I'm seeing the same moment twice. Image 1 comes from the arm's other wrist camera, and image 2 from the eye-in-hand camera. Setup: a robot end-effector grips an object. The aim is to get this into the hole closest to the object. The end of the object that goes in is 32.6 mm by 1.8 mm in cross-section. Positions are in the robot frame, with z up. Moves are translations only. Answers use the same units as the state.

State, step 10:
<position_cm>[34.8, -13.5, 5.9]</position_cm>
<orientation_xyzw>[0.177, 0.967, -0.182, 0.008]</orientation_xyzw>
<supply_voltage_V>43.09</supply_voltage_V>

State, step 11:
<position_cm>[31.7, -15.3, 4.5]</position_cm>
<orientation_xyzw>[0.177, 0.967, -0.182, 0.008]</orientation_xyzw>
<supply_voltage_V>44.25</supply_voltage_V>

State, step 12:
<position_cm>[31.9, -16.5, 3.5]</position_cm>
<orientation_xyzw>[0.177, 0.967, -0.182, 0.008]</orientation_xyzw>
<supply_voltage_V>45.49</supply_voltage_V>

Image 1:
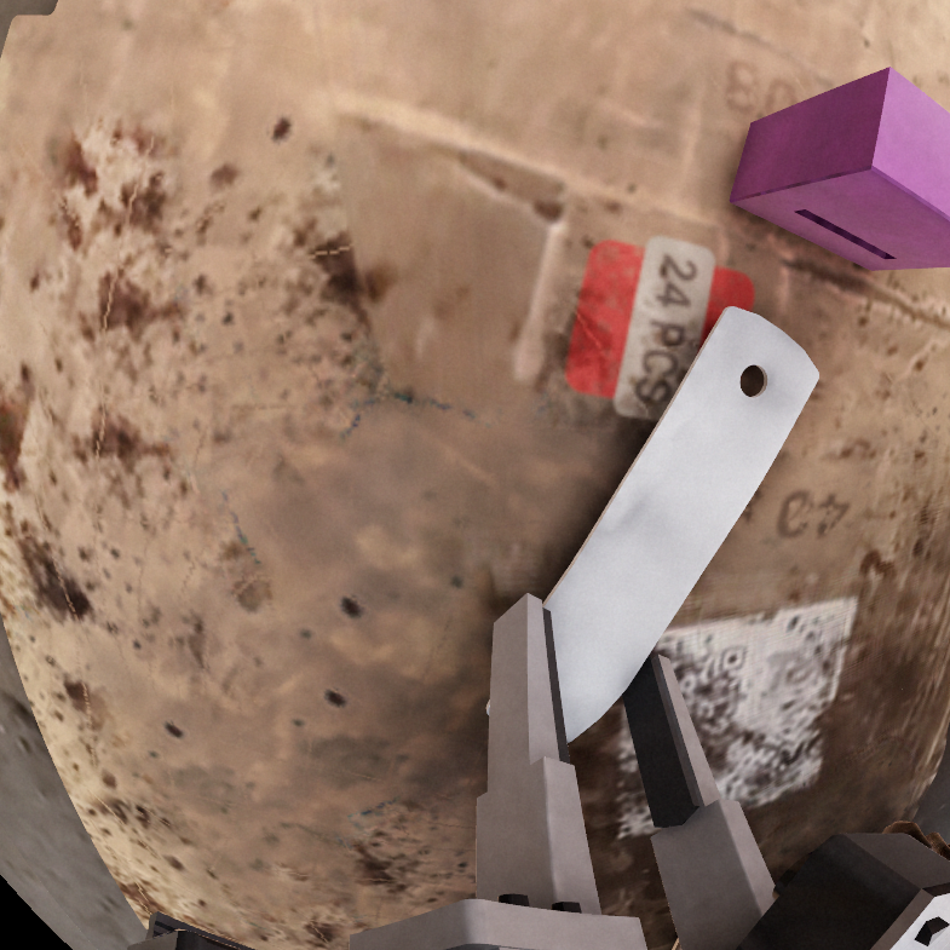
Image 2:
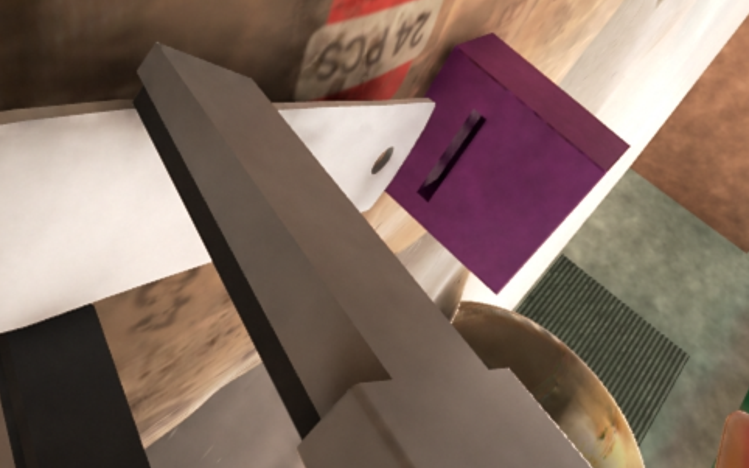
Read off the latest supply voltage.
45.49 V
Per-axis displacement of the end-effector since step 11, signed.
[0.2, -1.2, -1.0]
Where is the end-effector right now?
[31.9, -16.5, 3.5]
